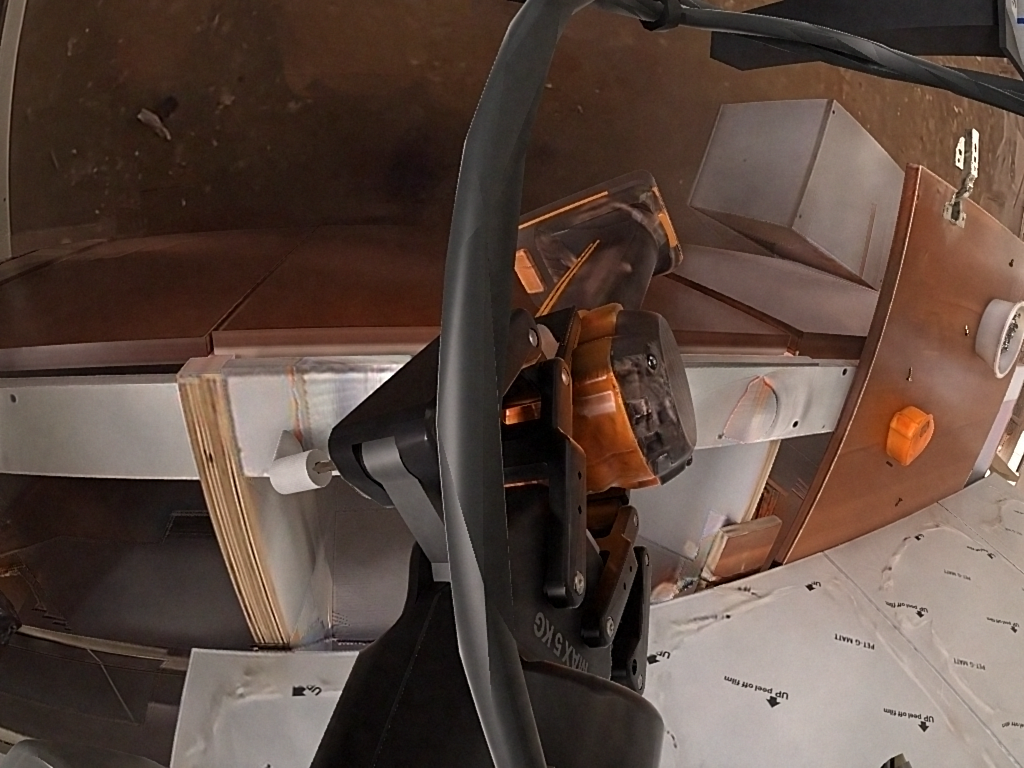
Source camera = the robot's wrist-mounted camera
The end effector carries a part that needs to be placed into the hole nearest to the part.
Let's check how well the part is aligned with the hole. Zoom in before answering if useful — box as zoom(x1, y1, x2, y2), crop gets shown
zoom(280, 440, 380, 540)
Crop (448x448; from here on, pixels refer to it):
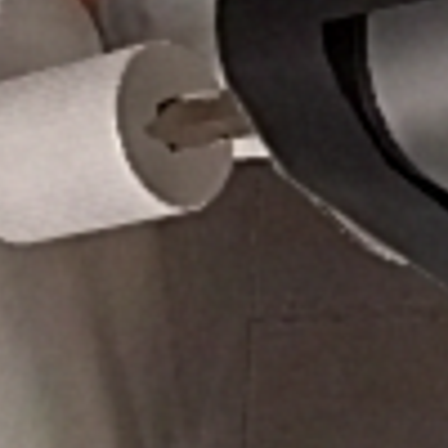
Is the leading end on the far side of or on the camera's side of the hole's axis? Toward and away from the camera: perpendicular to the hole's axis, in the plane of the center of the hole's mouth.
camera's side
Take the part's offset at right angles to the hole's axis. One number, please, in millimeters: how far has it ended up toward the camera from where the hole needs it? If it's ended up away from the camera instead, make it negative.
+8.1 mm
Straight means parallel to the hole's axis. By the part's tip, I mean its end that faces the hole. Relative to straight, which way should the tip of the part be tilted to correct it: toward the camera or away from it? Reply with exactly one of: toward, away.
toward
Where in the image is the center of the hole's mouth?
(176, 125)
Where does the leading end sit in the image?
(149, 130)
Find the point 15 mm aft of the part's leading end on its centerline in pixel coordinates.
(225, 114)
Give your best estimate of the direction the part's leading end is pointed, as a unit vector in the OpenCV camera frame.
[-0.86, 0.25, 0.44]
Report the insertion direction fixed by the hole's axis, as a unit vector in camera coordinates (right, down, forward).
[-0.91, 0.26, 0.34]
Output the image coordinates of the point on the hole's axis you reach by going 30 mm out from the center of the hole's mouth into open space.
(350, 83)
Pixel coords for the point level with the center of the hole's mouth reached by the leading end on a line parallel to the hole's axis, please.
(133, 134)
